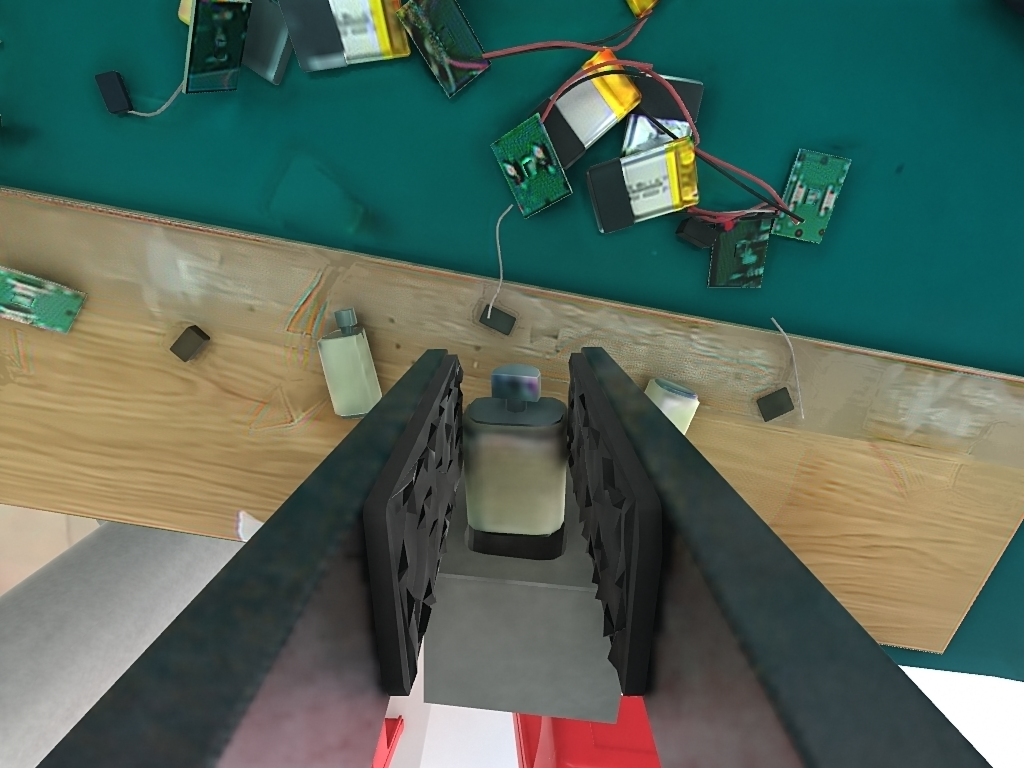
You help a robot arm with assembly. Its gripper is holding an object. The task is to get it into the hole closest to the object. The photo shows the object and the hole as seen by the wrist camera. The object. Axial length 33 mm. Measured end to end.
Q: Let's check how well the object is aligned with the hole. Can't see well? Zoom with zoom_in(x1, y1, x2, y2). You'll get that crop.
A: zoom_in(400, 280, 720, 600)
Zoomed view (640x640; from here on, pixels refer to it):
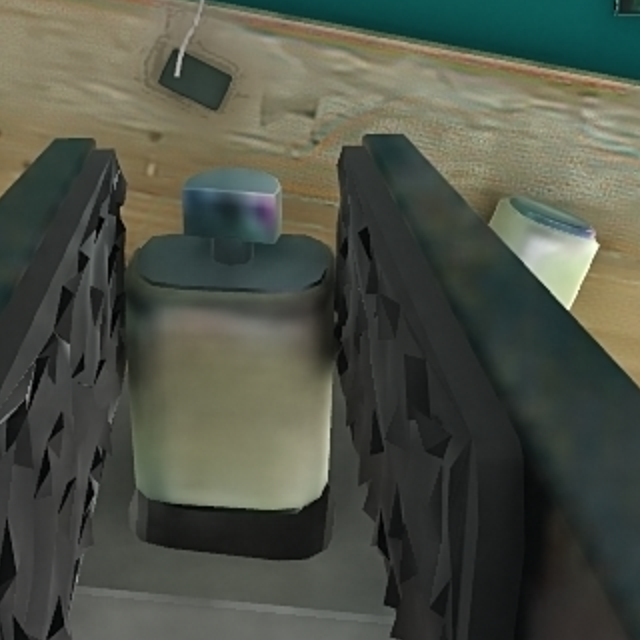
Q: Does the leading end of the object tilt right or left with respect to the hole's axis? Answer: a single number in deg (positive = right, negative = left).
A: 4
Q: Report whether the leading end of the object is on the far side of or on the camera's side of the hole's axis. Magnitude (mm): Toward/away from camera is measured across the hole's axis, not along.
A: Far side, 2.0 mm
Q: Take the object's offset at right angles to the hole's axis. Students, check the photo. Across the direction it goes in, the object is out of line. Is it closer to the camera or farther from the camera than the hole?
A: Farther
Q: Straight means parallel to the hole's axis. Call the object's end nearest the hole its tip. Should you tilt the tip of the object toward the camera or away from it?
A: toward
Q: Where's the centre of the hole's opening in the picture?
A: (233, 511)
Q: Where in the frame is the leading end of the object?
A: (232, 479)
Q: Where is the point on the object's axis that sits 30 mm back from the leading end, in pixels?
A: (231, 221)
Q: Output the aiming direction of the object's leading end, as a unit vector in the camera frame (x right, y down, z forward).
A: [0.01, 0.92, 0.40]
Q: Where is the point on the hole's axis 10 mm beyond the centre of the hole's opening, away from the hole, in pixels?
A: (239, 427)
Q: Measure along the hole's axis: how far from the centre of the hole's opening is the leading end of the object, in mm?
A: 2.5 mm
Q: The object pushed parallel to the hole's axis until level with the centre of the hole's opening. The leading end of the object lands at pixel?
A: (231, 499)
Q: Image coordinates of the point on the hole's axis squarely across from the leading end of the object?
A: (234, 490)
